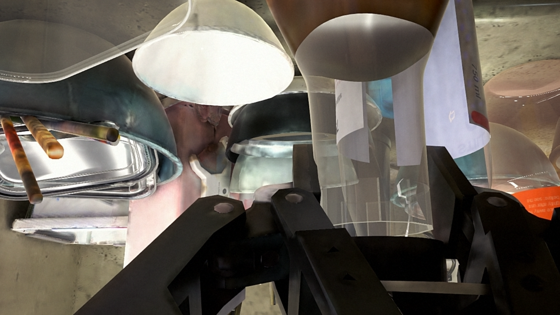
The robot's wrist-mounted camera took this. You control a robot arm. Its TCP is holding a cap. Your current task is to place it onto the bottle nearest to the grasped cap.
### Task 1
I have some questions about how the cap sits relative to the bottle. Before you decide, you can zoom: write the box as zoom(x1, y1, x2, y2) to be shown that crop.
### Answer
zoom(260, 65, 510, 315)
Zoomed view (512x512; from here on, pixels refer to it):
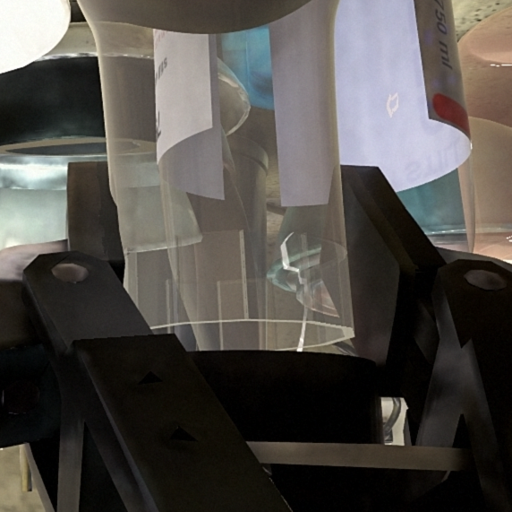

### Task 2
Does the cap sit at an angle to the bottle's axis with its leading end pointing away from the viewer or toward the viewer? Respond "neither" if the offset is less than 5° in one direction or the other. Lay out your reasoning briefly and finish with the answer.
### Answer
If it were straight, the cap would be seen about 84° from end-on
It's seen about 84° from end-on
Its tail end leans 84 - 84 = 0°
Final answer: neither

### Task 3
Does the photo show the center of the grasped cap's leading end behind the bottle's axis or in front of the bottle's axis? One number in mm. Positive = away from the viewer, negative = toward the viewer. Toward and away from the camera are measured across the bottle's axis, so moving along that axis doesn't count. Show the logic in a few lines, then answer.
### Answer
Leading end at [237, 365], bottle at [232, 338]
Gap along the axis ≈ 3.6 mm
Pushed straight on, it lands at [235, 342]
Its miss has a component of 4.1 px away from the viewer
Scale that way ≈ 0.91 px/mm
Offset = 4.1 / 0.91 = 4.5 mm
Final answer: 4.5

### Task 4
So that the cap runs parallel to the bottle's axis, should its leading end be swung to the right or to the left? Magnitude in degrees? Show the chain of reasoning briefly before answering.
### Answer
Leading end at [237, 365]
10 mm back along its center line: [239, 433]
If it were straight, that would be at [240, 433]
The difference has a component of 1.5 px to the left
At about 6.81 px/mm, that's 1.5 / 6.81 = 0.2 mm
Its tail end leans asin(0.2 / 10) = 1° that way, so its leading end points to the right
Final answer: Left, 1°

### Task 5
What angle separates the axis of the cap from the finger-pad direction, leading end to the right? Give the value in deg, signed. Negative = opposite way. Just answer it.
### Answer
0

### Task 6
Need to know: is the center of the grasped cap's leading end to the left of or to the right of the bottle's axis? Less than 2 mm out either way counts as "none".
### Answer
none

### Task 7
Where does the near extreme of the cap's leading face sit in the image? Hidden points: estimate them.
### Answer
[236, 349]

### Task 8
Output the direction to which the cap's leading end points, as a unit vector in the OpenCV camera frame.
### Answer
[0.02, -0.96, 0.27]
